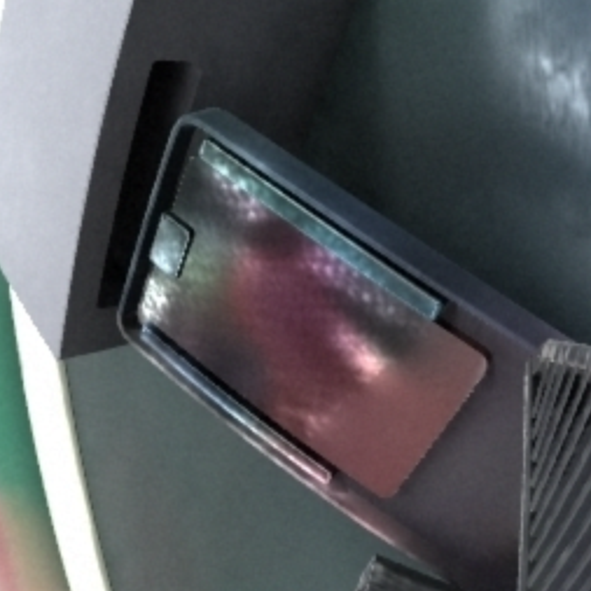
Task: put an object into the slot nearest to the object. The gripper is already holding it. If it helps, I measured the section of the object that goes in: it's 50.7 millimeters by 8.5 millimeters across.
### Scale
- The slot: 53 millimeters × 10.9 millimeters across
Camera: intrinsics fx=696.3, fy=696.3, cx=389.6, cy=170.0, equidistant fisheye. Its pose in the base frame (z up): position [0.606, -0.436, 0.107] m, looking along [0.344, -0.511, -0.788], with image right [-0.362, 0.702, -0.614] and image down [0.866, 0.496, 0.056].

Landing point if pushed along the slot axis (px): x=136, y=201

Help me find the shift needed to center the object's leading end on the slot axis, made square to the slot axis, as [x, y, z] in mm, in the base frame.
[-1.6, 0.0, -1.1]

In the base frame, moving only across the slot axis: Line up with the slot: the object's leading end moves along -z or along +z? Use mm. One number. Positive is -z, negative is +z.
1.1
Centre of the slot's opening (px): x=143, y=194

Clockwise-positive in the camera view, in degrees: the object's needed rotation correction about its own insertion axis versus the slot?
2°
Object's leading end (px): x=154, y=222
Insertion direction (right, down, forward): [-0.70, -0.50, 0.51]

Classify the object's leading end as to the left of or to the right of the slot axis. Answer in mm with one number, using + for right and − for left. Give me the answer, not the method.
-1.9

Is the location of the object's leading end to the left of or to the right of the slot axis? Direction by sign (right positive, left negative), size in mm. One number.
-1.9

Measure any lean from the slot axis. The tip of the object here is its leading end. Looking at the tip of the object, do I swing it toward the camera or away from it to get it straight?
Away

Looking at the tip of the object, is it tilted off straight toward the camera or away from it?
Toward

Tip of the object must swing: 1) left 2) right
2
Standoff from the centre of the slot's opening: 6.8 mm
